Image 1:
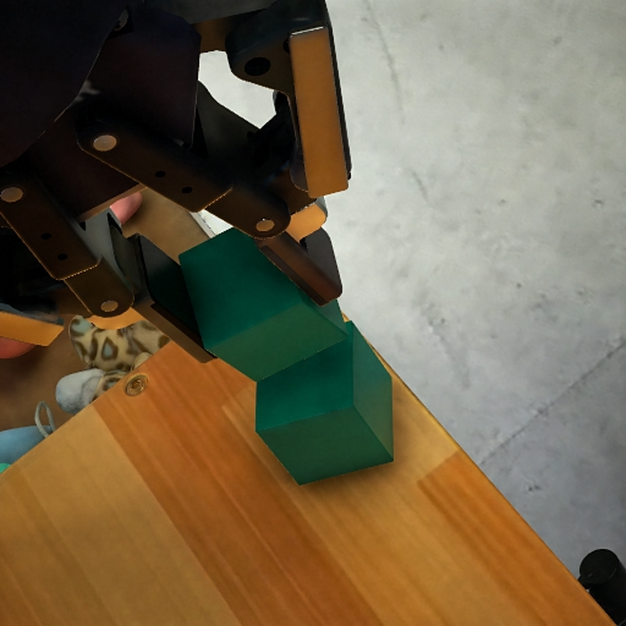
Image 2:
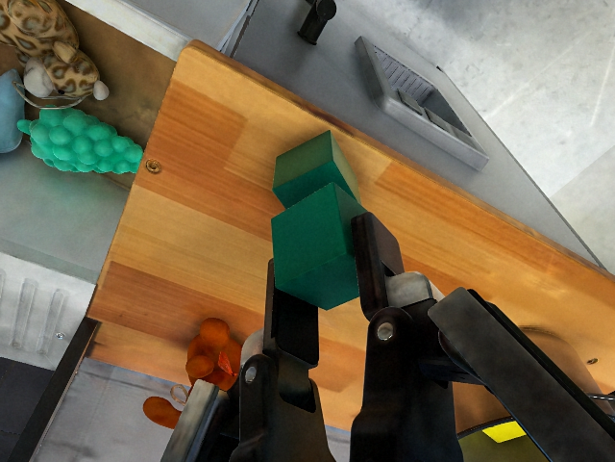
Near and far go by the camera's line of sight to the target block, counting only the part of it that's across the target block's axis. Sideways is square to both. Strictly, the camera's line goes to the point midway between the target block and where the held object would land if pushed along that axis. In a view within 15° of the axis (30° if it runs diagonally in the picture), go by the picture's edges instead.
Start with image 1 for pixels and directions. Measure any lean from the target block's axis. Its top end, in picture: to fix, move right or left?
right
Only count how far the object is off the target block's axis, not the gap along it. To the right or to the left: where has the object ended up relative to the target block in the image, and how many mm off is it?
To the right, 6.5 mm
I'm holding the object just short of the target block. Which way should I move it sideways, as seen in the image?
Left.
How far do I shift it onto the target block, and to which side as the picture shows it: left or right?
6.5 mm to the left
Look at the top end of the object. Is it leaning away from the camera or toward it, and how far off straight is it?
Toward the camera, 13 degrees
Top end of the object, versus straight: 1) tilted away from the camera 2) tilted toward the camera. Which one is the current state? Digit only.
2
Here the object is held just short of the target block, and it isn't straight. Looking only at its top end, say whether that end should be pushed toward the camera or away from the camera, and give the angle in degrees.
Away from the camera, 13°
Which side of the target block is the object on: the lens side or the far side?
the far side
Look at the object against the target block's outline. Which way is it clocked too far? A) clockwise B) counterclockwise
B
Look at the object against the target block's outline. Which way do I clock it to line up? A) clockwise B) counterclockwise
A
